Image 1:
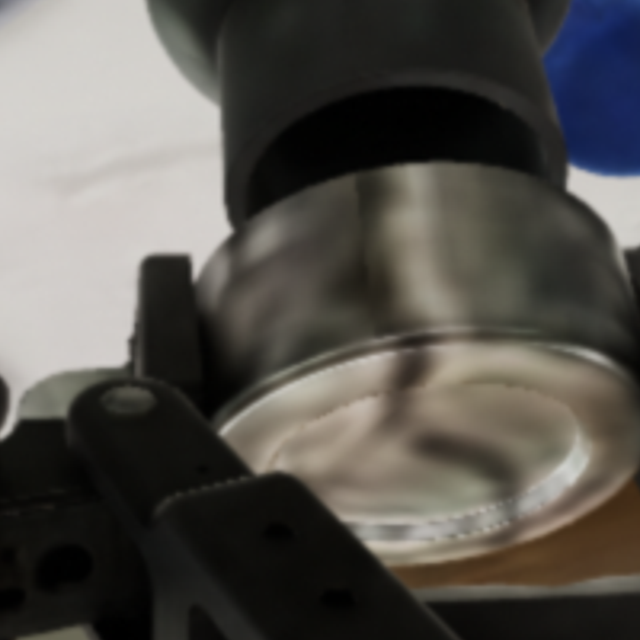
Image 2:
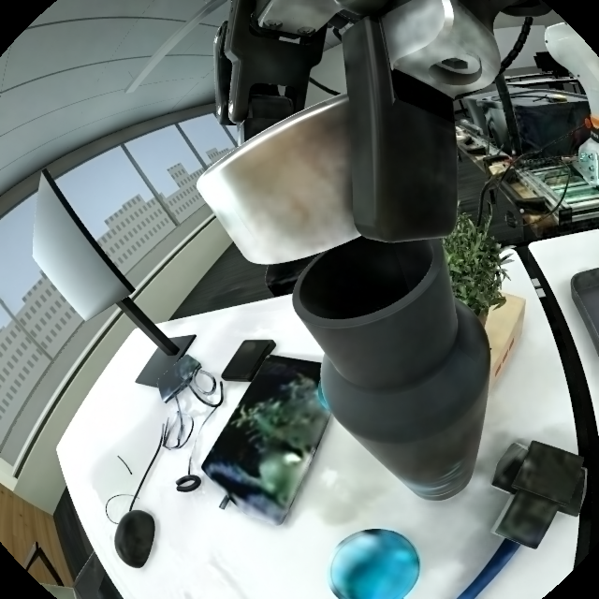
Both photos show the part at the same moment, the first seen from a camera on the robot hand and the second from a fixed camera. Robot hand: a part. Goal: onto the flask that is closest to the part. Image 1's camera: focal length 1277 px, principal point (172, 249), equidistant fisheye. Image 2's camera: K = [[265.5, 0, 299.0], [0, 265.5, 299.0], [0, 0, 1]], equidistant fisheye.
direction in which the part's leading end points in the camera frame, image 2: [0.47, 0.72, 0.51]
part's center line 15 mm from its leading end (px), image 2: (308, 152)
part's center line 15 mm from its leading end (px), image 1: (422, 410)
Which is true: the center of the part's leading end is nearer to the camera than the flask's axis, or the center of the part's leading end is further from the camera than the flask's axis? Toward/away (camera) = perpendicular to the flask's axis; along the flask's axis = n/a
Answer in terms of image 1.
nearer
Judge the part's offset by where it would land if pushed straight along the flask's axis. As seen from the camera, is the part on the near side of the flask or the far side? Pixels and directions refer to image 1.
near
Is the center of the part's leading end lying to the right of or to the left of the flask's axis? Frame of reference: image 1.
left
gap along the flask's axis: 20.3 mm
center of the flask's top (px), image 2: (362, 265)
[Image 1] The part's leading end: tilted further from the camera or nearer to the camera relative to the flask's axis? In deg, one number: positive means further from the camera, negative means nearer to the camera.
1
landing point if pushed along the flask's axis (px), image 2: (363, 260)
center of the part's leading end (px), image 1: (407, 308)
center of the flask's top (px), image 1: (398, 195)
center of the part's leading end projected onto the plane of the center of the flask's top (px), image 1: (389, 186)
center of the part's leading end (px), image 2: (334, 201)
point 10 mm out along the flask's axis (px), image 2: (349, 237)
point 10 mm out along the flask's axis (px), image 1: (407, 253)
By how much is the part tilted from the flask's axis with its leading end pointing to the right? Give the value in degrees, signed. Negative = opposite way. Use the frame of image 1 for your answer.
0
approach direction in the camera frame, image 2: [0.48, 0.71, 0.51]
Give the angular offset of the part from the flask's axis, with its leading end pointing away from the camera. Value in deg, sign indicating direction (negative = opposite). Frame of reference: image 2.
0
